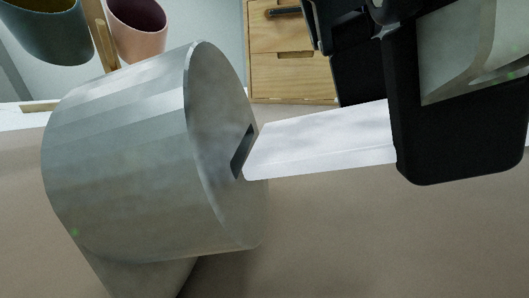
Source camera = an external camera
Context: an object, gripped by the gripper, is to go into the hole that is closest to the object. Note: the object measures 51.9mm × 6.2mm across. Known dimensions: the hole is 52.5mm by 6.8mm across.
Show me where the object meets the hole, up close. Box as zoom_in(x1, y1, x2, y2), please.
zoom_in(180, 40, 380, 240)
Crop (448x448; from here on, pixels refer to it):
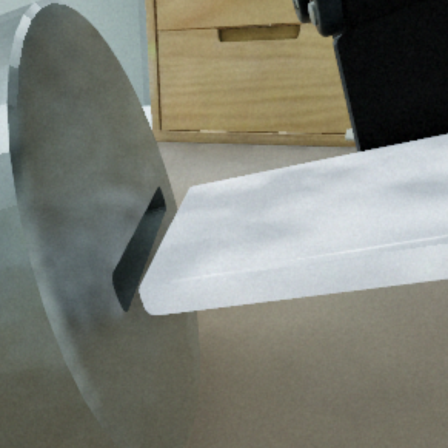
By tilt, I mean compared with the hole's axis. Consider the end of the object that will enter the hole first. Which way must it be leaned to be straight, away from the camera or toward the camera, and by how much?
Toward the camera, 4°
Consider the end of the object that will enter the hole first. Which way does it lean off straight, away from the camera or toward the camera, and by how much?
Away from the camera, 4°
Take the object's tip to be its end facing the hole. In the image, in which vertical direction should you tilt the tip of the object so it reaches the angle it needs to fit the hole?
Down
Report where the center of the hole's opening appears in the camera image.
x=147, y=231
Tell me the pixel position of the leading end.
x=171, y=235
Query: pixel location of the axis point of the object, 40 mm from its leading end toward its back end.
x=376, y=198
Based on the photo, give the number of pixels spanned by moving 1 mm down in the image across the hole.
4.8
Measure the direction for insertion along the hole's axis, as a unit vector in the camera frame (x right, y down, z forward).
[-0.96, 0.22, 0.17]
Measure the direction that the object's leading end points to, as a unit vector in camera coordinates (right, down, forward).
[-0.96, 0.16, 0.23]
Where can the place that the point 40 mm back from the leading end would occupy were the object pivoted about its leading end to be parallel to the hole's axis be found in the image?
x=370, y=187
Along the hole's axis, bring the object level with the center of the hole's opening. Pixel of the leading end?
x=150, y=240
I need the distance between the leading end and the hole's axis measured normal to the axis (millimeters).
2 mm
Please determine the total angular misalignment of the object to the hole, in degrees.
5°
